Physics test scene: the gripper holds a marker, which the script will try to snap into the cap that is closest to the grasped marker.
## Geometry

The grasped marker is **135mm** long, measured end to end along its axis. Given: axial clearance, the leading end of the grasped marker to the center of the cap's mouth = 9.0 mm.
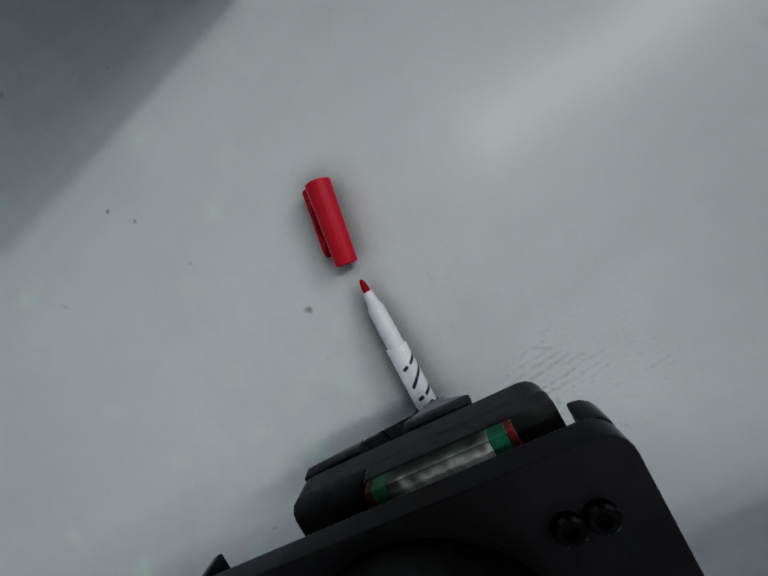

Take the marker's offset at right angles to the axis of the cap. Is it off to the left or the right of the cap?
right
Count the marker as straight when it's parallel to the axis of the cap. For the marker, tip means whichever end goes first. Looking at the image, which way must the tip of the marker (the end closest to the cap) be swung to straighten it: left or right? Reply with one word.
right
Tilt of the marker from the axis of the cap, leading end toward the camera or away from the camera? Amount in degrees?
away, 7°
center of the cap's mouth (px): (347, 263)
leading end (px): (360, 279)
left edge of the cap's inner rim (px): (337, 267)
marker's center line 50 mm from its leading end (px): (410, 373)
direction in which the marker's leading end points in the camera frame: [-0.47, -0.88, 0.05]
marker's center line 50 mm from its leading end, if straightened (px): (396, 377)
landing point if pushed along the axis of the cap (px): (354, 261)
